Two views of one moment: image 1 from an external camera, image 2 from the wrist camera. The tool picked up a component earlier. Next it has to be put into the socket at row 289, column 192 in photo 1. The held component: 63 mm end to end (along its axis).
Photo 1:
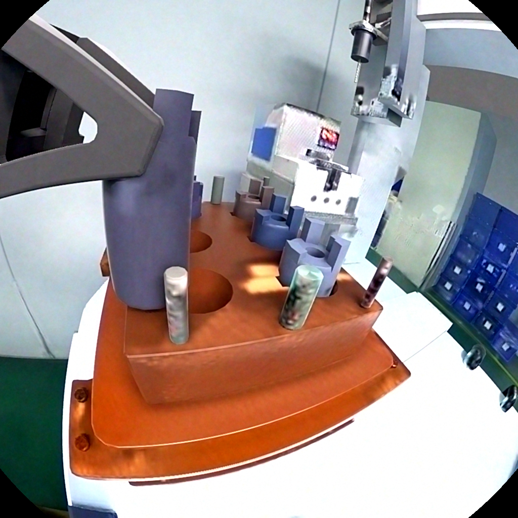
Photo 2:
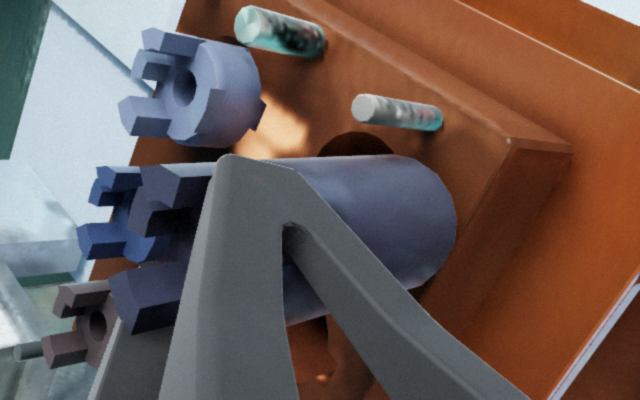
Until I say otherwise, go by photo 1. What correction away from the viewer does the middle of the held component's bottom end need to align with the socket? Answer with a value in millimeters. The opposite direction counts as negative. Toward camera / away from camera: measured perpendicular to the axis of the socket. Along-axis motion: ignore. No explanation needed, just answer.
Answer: 4.0
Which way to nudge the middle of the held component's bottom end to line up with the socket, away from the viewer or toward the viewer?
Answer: Away
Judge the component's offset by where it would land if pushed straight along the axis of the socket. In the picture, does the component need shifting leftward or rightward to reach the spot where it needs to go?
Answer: It needs shifting rightward.
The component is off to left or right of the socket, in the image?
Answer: Left
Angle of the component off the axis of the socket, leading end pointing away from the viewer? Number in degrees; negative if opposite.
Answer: -4
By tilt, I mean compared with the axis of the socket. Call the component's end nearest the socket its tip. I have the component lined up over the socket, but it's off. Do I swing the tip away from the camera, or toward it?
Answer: Away from the camera.
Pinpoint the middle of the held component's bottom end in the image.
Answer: x=151, y=285
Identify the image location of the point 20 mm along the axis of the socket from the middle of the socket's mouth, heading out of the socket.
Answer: x=194, y=245
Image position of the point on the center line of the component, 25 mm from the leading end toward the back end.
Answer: x=147, y=219
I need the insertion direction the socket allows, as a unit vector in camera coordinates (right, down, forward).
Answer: [-0.18, 0.85, 0.50]
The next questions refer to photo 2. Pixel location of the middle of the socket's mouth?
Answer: x=360, y=195
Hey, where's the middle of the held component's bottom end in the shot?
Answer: x=401, y=222
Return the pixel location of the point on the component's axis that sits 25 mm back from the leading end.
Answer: x=325, y=235
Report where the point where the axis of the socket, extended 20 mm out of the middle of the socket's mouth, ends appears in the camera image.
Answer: x=305, y=196
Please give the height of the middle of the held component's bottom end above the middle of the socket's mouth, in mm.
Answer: 5.9
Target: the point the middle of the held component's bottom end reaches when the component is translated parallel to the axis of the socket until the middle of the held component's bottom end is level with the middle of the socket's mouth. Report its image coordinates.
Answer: x=415, y=221
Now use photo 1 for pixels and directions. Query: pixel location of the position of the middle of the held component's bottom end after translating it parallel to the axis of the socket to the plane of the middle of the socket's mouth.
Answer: x=153, y=297
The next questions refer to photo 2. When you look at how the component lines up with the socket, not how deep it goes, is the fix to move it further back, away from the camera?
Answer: Yes
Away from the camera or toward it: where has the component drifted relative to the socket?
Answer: Toward it
